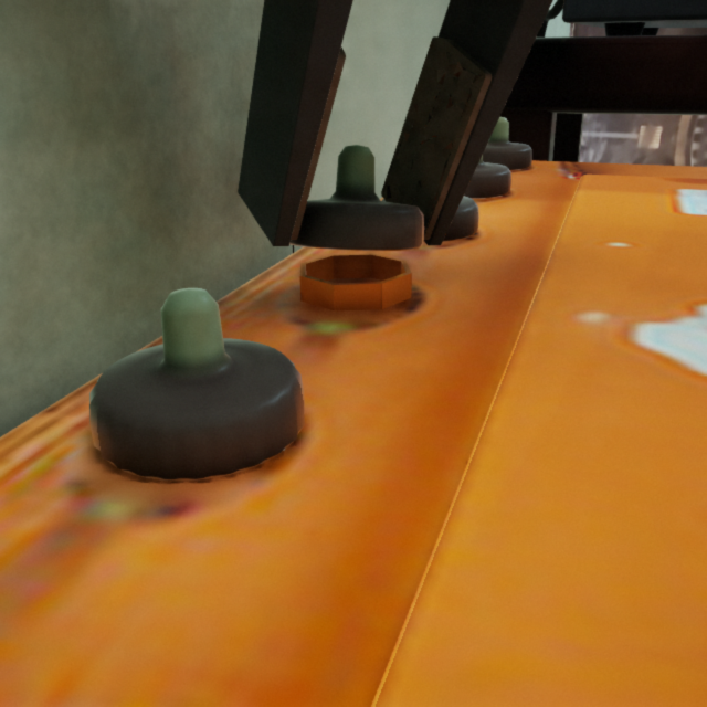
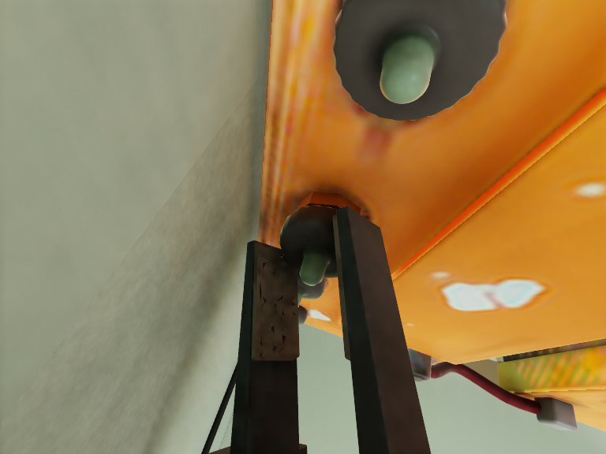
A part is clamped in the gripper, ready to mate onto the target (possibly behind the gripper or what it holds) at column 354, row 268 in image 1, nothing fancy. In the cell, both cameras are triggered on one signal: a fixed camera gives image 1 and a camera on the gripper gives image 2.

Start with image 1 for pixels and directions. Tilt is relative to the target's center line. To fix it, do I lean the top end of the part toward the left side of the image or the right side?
Left side
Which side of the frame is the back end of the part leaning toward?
Right
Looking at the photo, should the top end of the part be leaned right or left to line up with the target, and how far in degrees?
Left, 3°
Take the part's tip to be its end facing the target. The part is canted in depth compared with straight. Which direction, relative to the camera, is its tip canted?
Toward the camera
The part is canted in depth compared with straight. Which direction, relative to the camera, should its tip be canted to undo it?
Away from the camera
